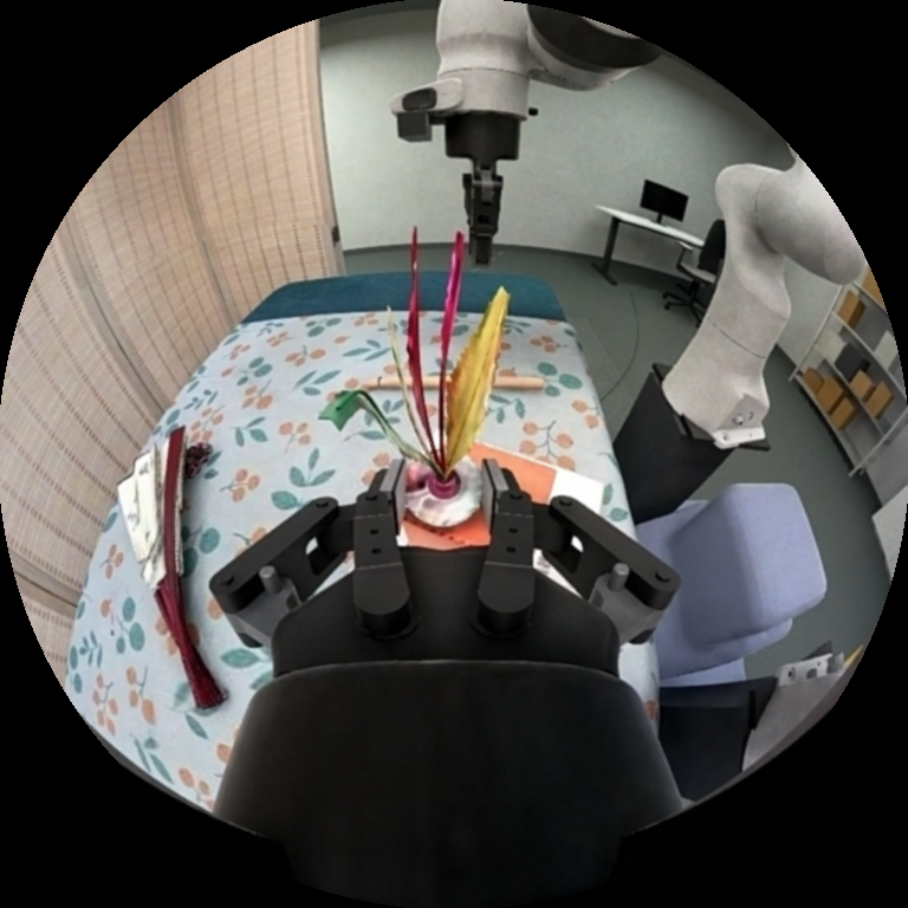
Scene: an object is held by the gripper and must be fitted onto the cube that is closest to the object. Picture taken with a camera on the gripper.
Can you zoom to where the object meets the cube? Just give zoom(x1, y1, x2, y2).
zoom(210, 230, 760, 780)
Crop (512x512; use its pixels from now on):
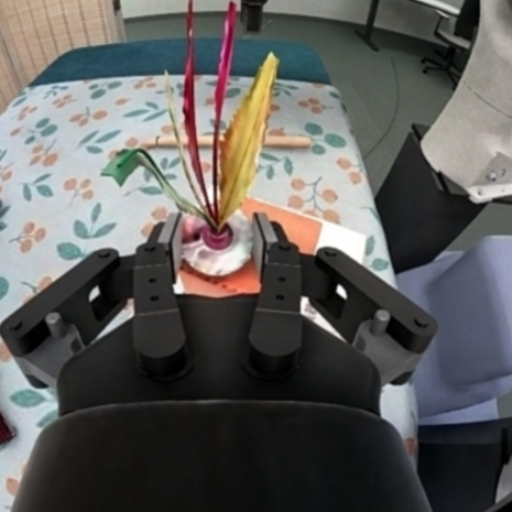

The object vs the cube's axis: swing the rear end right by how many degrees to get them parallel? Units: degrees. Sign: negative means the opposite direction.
-2

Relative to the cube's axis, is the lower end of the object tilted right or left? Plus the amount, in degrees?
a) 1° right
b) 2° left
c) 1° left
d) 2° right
b

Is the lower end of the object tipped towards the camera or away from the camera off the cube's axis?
Away

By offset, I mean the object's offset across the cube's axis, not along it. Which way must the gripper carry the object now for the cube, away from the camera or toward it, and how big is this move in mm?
Away from the camera, 7.0 mm.
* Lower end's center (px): [219, 243]
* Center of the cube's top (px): [255, 244]
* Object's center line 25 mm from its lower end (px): [219, 225]
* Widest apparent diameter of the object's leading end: 68 px
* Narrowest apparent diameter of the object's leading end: 64 px
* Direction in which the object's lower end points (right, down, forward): [-0.02, 0.46, 0.89]
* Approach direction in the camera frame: [0.00, 0.61, 0.79]
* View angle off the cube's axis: 31°
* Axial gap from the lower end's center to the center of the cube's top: 10.2 mm
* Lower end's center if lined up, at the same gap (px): [256, 235]
